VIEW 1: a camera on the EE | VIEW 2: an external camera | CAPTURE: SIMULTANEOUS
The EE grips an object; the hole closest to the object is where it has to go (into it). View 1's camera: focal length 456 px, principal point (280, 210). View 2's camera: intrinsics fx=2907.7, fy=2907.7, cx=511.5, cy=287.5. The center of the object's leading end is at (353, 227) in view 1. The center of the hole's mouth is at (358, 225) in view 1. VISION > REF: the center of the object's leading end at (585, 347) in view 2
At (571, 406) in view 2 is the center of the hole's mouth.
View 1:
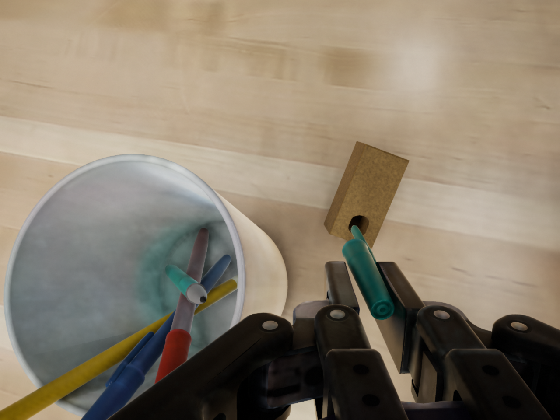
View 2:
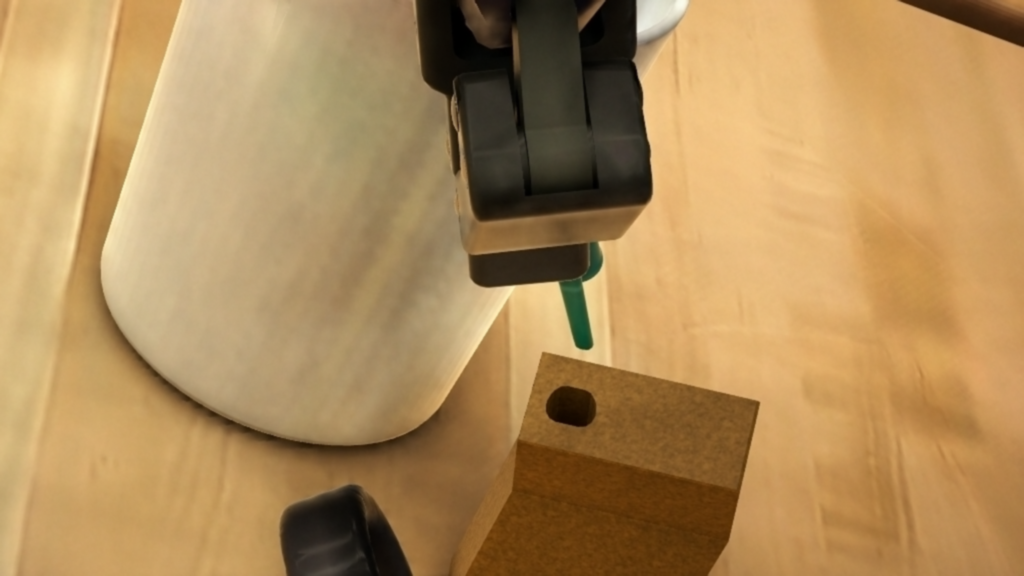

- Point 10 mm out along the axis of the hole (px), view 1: (363, 231)
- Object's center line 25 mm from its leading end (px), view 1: (367, 256)
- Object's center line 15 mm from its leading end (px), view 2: (576, 305)
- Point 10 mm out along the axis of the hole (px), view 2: (575, 378)
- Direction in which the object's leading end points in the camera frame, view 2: [0.13, 0.54, 0.83]
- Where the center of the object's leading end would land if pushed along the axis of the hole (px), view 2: (580, 383)
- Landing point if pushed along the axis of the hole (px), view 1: (347, 220)
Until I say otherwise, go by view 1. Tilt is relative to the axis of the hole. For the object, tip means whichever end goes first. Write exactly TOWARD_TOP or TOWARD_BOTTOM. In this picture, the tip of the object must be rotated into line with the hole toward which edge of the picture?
TOWARD_BOTTOM
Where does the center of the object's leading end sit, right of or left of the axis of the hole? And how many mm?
5.1 mm left
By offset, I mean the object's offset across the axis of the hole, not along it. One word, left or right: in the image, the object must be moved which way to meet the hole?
right
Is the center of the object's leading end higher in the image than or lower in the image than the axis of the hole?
Higher
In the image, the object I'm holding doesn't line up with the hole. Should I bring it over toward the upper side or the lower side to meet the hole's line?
lower
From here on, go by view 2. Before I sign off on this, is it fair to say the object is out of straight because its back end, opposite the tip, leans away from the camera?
No
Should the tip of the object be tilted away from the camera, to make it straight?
No
